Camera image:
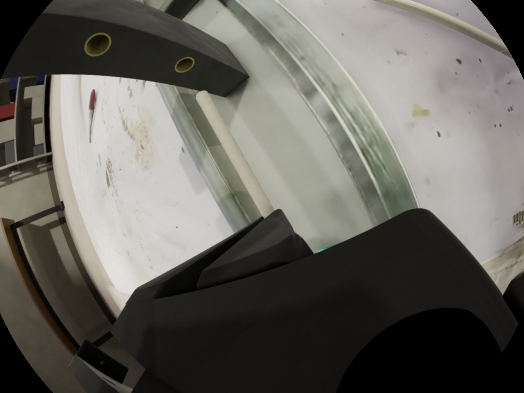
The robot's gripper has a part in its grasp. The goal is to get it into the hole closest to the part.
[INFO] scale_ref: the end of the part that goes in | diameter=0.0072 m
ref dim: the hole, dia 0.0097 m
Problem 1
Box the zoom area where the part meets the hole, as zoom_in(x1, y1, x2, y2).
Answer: zoom_in(140, 50, 240, 150)
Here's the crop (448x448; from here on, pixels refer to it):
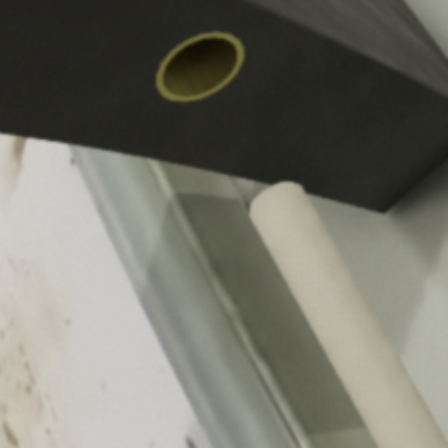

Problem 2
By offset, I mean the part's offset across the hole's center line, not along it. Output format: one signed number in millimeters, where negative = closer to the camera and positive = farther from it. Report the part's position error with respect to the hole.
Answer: 8.8

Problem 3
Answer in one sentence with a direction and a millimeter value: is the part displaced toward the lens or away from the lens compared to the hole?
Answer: It is displaced 8.8 mm away from the lens.

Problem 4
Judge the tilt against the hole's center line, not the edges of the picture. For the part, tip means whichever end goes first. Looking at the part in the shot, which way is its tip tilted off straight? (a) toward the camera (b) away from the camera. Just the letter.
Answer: a

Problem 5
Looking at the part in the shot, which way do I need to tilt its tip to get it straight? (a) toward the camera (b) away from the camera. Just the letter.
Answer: b

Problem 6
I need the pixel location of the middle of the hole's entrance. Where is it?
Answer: (200, 67)

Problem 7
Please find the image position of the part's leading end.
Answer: (273, 197)

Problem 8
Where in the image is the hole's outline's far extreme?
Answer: (212, 89)

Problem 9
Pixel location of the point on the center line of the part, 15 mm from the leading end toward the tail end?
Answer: (328, 295)

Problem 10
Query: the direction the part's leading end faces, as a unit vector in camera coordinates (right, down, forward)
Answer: [-0.49, -0.86, -0.15]

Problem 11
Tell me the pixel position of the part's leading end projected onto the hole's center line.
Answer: (253, 162)

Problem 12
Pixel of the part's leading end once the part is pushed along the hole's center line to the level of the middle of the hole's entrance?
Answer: (221, 105)

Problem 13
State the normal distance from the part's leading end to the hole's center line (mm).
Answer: 8.8 mm
